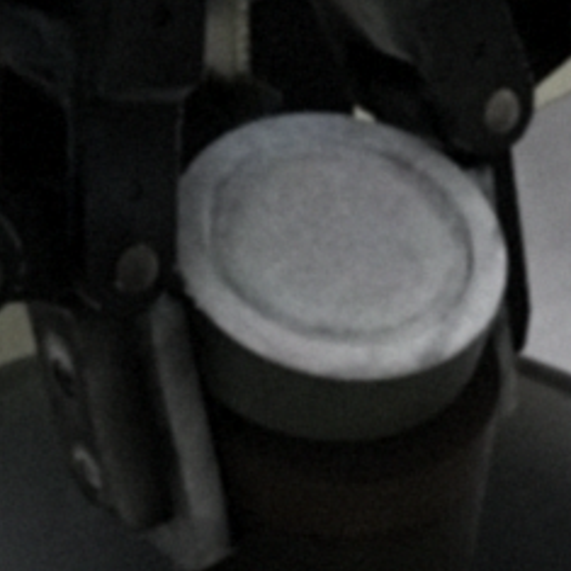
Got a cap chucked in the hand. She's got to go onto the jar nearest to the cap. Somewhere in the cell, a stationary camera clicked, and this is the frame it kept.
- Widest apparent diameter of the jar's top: 325 px
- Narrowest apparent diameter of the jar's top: 224 px
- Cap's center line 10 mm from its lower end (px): (335, 252)
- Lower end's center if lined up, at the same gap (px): (343, 323)
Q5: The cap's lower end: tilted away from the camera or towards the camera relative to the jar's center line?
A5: Away
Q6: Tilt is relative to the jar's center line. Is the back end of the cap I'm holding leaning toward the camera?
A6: Yes.
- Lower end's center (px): (320, 304)
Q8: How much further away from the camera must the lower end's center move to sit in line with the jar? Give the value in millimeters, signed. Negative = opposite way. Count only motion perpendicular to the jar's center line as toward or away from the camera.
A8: -3.0
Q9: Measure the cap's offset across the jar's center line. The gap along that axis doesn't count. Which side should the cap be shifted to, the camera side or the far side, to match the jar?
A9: The camera side, 3.0 mm.
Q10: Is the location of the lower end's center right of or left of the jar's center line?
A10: Left
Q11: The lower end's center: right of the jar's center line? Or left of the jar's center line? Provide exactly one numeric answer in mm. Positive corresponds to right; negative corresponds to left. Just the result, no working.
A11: -2.9
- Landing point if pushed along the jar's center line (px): (317, 343)
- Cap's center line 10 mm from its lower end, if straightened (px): (325, 242)
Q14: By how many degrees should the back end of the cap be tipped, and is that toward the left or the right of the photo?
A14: 7°, toward the left.
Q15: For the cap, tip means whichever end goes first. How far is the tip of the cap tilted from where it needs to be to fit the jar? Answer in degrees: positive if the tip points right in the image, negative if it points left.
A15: -7°
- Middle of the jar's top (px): (339, 361)
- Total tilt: 11 degrees
